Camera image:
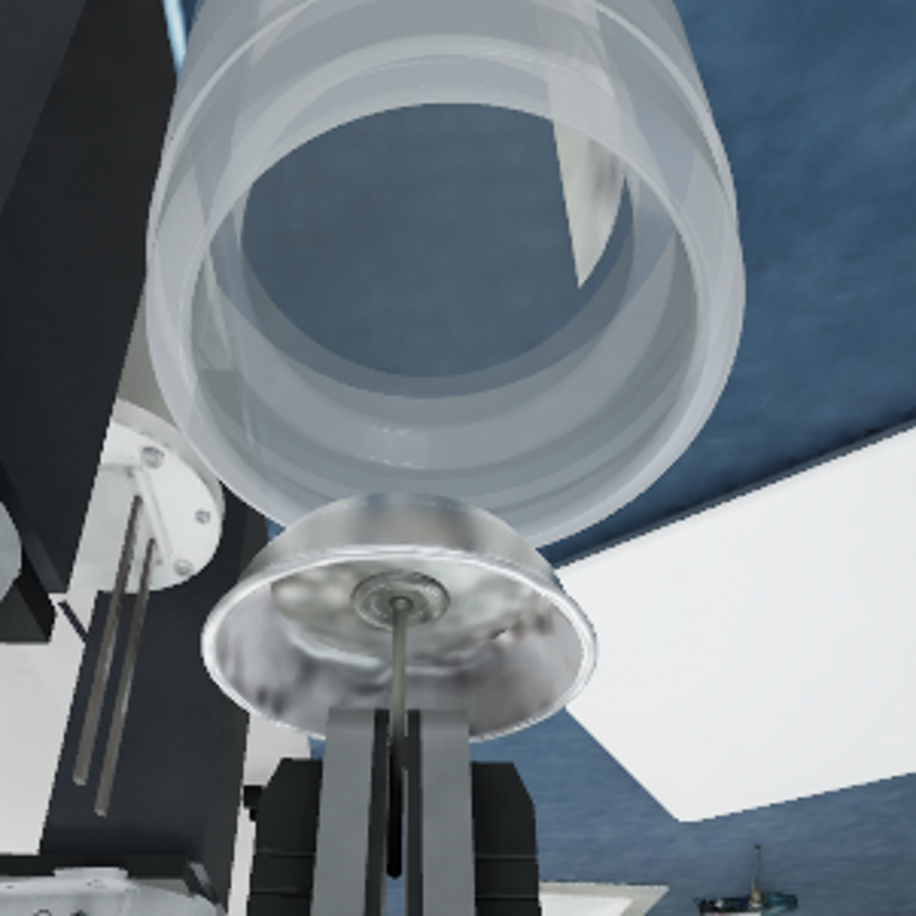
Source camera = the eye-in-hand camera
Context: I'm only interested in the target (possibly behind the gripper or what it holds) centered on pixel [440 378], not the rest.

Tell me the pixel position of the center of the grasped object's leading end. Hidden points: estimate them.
[401, 568]
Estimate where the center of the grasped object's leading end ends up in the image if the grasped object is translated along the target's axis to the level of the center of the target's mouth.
[401, 539]
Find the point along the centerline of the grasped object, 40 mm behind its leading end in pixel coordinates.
[394, 869]
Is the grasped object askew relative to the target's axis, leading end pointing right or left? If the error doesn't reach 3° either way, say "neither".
neither
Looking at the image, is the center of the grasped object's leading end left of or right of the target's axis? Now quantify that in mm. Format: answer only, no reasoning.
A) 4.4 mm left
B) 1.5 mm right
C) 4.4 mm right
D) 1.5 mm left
A
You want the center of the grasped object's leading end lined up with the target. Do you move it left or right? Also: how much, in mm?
right, 4.4 mm
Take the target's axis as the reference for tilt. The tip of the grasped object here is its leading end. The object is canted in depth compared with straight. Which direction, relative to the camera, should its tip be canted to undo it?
Away from the camera
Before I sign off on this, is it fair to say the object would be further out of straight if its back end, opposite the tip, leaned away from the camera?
Yes
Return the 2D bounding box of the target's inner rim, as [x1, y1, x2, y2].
[187, 107, 700, 545]
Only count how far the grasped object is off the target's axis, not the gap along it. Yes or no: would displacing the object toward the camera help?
Yes
